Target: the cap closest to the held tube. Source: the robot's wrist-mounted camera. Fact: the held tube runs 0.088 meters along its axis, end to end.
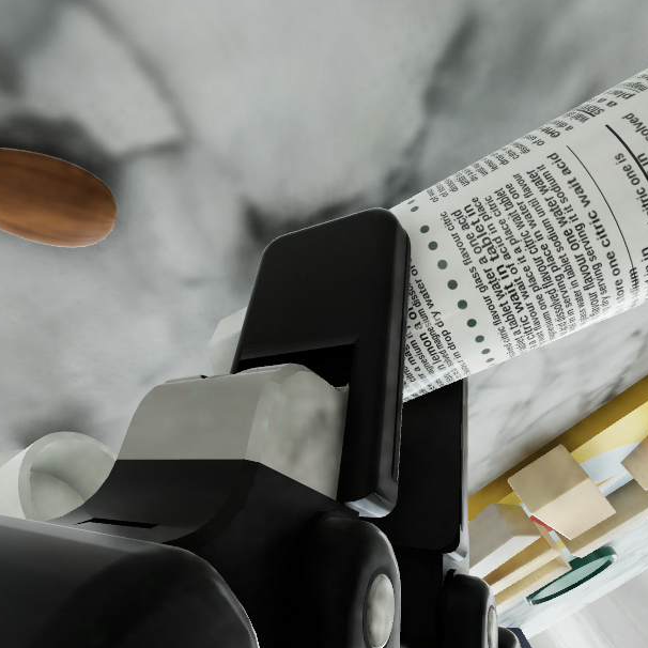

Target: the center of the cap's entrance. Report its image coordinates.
(90, 497)
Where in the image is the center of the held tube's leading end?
(249, 380)
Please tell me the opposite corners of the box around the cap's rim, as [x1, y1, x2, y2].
[28, 439, 141, 565]
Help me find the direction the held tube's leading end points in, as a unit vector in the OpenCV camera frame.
[-0.86, 0.43, 0.28]
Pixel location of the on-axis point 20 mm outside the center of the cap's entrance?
(172, 436)
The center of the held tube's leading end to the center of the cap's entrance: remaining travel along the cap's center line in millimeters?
37.3 mm
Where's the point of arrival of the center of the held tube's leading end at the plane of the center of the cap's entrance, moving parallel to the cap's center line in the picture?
(95, 494)
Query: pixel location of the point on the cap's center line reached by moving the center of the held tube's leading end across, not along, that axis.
(246, 380)
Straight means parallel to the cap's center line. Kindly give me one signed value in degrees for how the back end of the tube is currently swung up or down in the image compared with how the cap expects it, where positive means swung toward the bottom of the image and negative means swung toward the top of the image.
+10°
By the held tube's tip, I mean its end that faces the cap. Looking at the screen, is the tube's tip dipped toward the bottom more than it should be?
No
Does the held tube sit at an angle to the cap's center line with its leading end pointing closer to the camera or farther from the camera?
Farther
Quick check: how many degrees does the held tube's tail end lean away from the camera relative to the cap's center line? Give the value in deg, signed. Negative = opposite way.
-10
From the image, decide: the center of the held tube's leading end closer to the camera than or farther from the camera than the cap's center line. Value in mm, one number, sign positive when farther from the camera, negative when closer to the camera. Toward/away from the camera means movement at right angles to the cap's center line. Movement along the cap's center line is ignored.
1.5
